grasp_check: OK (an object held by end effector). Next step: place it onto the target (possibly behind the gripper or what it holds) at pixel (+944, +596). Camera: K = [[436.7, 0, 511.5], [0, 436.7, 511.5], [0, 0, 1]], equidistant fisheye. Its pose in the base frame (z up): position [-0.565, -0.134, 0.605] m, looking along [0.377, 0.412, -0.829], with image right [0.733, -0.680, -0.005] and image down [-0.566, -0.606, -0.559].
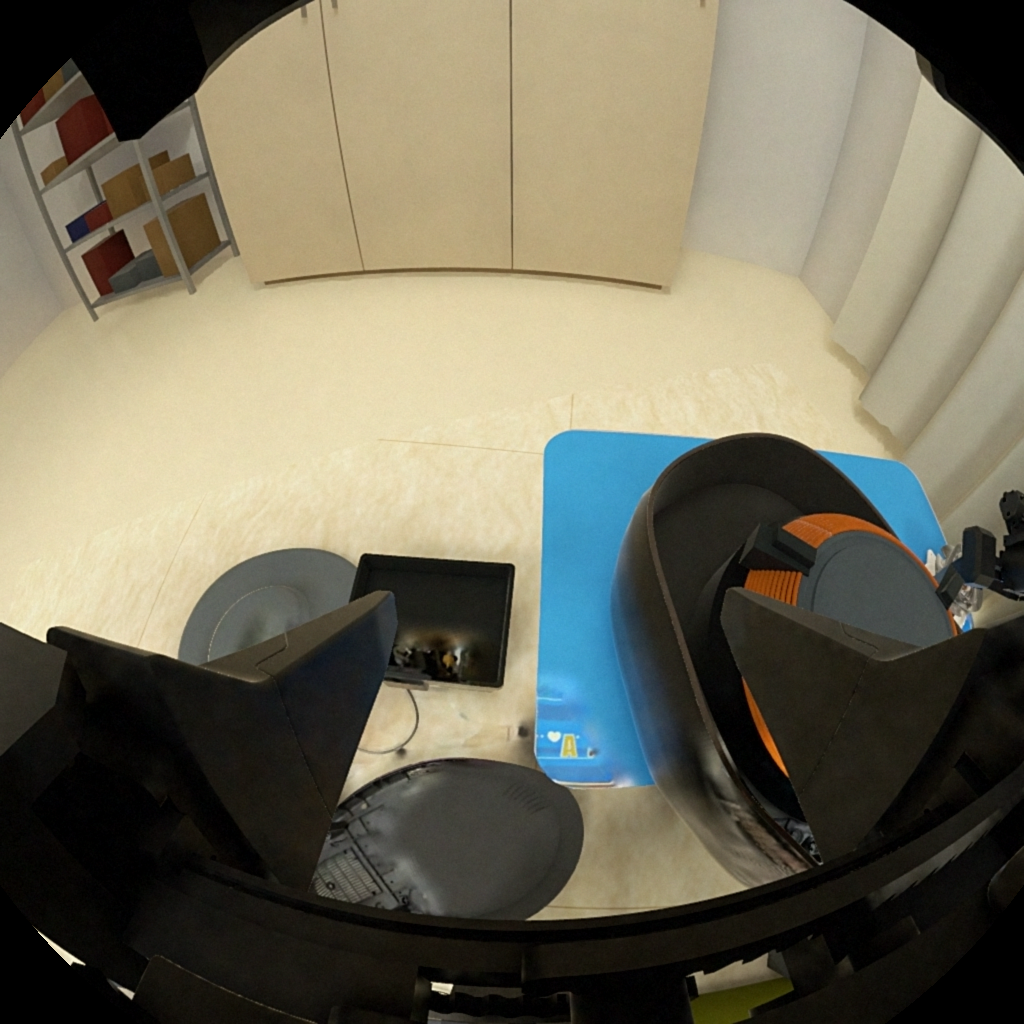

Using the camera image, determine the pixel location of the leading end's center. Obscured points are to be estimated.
(956, 580)

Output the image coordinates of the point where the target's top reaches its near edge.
(927, 608)

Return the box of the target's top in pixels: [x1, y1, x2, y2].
[921, 561, 966, 633]

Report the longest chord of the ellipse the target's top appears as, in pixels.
75 px

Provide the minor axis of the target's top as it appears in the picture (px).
38 px

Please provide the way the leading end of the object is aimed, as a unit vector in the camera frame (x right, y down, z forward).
[0.03, 0.45, 0.89]

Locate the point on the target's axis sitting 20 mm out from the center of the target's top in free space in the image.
(954, 589)

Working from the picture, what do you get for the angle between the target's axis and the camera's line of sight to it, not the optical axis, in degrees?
58 degrees

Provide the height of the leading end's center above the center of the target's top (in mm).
28 mm

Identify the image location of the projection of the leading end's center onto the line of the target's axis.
(958, 586)

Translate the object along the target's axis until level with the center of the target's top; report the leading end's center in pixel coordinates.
(942, 590)

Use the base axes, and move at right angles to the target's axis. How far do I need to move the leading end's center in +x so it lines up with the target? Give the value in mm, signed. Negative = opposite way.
-6

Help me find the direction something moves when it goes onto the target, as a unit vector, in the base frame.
[0.00, 0.00, -1.00]

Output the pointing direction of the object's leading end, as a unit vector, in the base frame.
[0.10, 0.08, -0.99]

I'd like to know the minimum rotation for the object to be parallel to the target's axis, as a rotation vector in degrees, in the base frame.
[-4, 6, 0]
